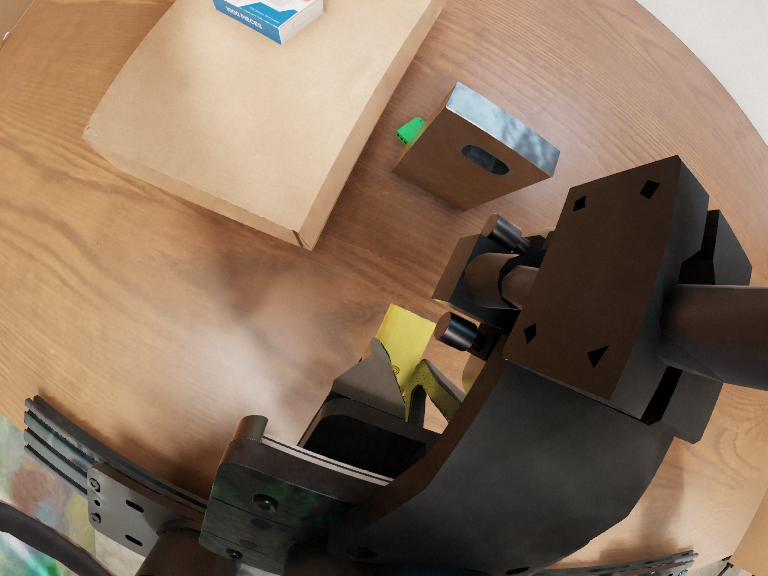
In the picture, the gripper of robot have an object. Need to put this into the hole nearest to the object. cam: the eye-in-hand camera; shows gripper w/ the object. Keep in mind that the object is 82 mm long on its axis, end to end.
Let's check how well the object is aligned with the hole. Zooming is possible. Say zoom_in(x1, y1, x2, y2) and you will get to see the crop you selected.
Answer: zoom_in(330, 30, 670, 370)
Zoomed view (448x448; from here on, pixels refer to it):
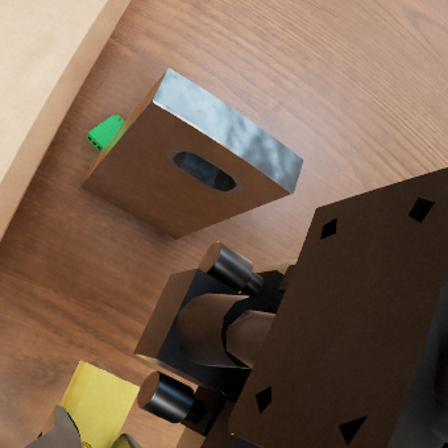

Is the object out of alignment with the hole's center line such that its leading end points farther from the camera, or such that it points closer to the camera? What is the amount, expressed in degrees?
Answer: Closer, 1 degree

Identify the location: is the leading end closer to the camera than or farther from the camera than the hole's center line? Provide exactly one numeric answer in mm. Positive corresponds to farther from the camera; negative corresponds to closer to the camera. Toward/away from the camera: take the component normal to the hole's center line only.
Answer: 7.8

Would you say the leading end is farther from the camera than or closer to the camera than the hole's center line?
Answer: Farther
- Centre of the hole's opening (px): [204, 172]
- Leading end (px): [110, 373]
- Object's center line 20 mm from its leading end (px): [87, 423]
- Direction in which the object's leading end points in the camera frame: [0.42, -0.90, 0.05]
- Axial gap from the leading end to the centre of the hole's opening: 85.7 mm
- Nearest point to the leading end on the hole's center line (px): [116, 376]
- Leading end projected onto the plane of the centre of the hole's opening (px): [195, 178]
